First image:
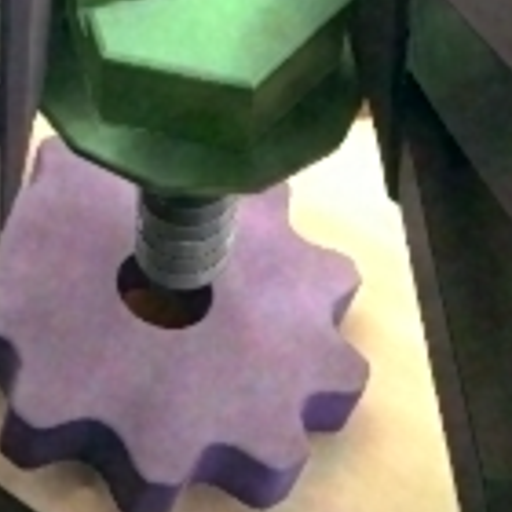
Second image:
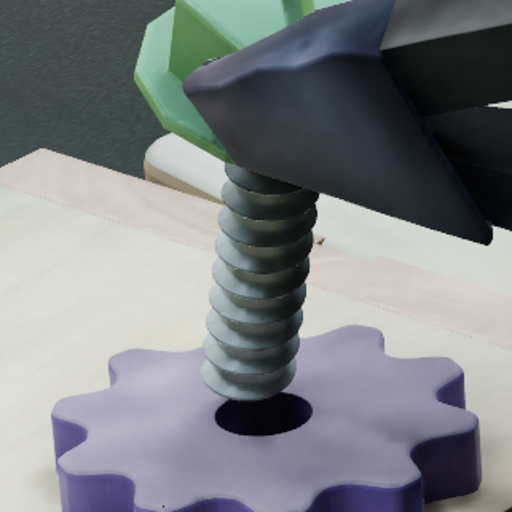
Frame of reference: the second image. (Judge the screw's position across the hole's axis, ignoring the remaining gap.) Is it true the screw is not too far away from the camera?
No
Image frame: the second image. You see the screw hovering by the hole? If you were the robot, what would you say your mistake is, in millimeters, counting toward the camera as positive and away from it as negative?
-1 mm
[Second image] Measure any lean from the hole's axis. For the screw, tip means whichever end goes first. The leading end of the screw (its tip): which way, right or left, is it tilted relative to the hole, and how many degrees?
Left, 9.0°
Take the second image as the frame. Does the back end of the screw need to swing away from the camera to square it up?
Yes
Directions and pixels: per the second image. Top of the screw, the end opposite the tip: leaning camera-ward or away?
Camera-ward
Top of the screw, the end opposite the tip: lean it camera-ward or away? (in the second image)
Away
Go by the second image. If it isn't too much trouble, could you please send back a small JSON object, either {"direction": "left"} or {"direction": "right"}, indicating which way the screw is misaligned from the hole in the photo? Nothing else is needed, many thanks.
{"direction": "left"}
